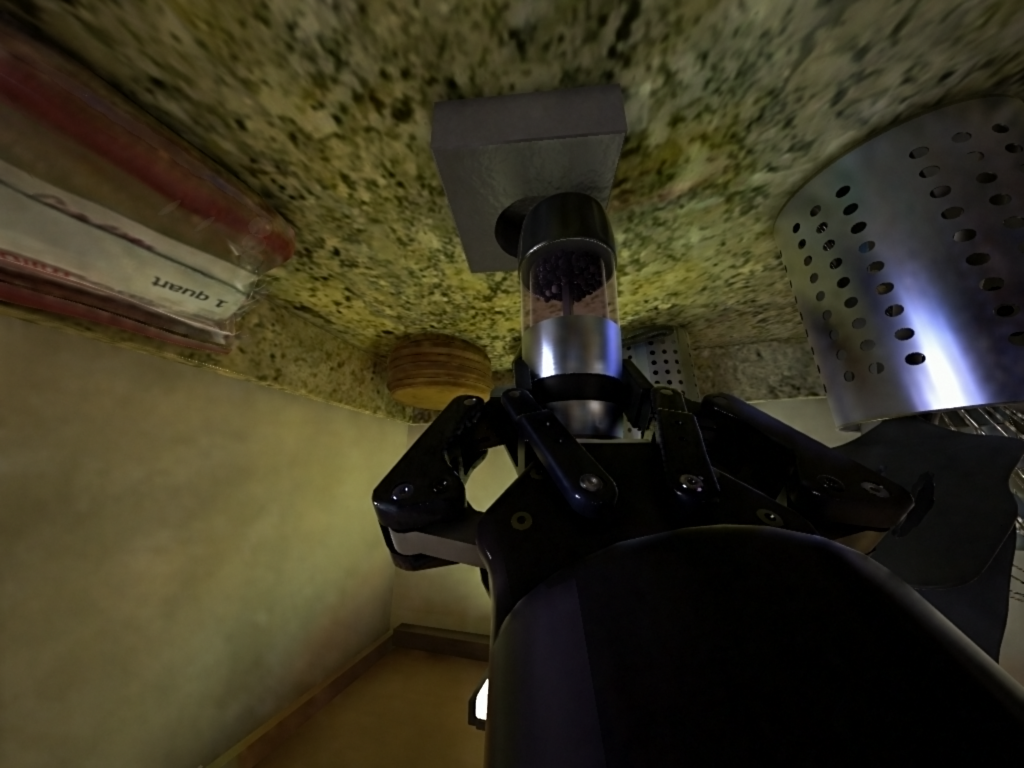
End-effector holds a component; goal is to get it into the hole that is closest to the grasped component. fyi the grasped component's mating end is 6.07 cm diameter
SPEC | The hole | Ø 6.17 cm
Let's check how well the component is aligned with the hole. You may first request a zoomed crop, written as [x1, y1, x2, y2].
[290, 0, 800, 510]
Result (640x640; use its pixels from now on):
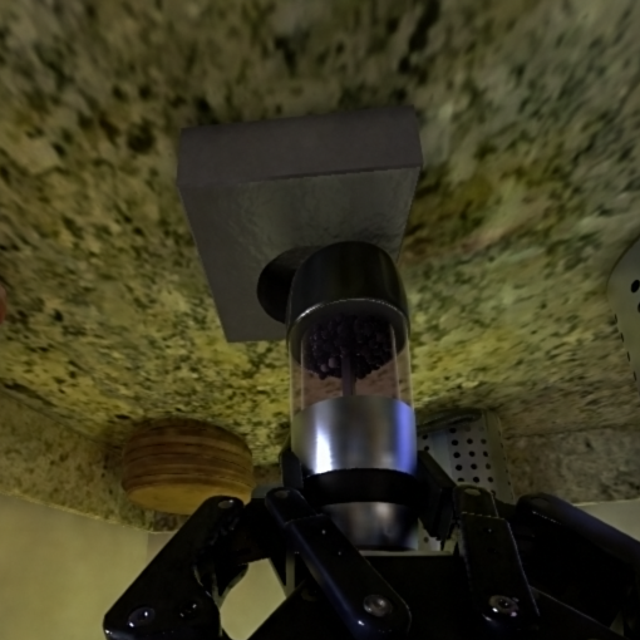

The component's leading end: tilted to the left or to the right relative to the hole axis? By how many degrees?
Right, 1.0 deg

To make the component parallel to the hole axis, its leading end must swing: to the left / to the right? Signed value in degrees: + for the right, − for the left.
-1.0

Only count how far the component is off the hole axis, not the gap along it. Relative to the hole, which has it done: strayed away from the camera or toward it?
toward

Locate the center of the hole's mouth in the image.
(308, 291)

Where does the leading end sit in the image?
(343, 285)

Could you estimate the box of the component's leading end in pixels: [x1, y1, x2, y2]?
[292, 238, 397, 321]

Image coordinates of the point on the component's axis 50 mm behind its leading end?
(348, 368)

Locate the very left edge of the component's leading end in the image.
(292, 291)

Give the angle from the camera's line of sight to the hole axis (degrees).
46.4 deg

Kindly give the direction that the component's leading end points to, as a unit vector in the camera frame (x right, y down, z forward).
[0.01, -0.96, 0.29]

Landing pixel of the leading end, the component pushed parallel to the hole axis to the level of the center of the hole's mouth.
(341, 259)
